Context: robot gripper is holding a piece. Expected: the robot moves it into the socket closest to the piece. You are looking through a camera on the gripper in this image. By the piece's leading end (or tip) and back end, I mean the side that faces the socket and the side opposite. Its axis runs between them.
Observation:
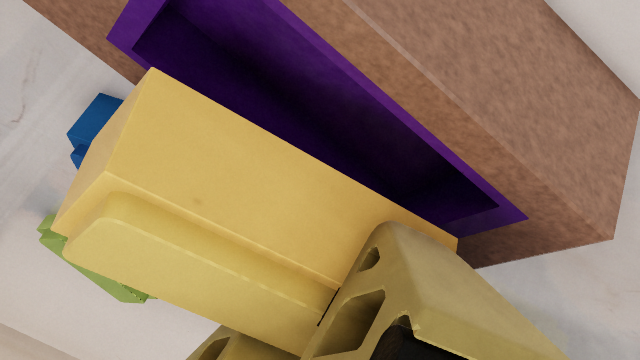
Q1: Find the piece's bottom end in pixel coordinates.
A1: (276, 189)

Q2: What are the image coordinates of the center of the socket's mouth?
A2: (309, 125)

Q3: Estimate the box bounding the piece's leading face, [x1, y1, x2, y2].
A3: [92, 65, 459, 272]

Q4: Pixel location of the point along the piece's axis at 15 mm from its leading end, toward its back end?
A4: (254, 261)

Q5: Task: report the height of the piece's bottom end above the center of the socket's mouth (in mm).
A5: 12.2

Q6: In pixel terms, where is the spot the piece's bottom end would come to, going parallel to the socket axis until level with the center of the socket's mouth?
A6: (302, 141)

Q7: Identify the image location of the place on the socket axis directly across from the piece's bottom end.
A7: (282, 174)

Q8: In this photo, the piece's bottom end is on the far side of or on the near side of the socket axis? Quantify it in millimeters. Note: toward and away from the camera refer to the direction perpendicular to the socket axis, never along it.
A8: 6.2 mm to the far side

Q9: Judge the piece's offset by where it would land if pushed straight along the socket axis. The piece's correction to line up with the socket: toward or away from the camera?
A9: Toward

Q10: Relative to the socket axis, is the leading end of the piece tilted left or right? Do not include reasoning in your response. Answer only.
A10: Left

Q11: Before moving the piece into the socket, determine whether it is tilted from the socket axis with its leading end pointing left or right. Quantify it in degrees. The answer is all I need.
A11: 10.9 degrees left

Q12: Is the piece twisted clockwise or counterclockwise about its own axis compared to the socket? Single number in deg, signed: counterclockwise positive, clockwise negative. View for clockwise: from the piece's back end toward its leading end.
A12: -0.1

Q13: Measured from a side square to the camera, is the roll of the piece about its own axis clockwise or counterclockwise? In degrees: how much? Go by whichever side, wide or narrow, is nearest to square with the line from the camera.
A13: 23.1 degrees clockwise
